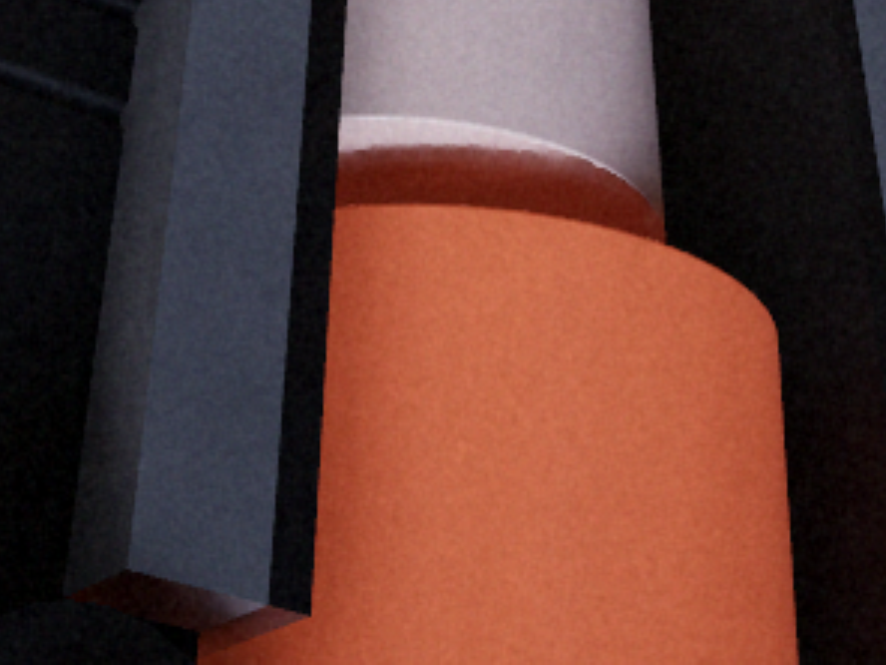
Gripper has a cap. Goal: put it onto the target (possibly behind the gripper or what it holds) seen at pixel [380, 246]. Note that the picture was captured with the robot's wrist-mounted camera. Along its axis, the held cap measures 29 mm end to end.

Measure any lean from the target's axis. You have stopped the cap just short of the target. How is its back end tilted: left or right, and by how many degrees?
Left, 2°
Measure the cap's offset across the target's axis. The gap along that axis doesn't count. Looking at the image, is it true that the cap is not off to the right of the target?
No
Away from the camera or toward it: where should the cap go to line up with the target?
Toward it
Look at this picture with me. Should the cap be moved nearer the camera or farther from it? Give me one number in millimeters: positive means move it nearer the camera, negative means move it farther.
+2.2 mm
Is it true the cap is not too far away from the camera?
No
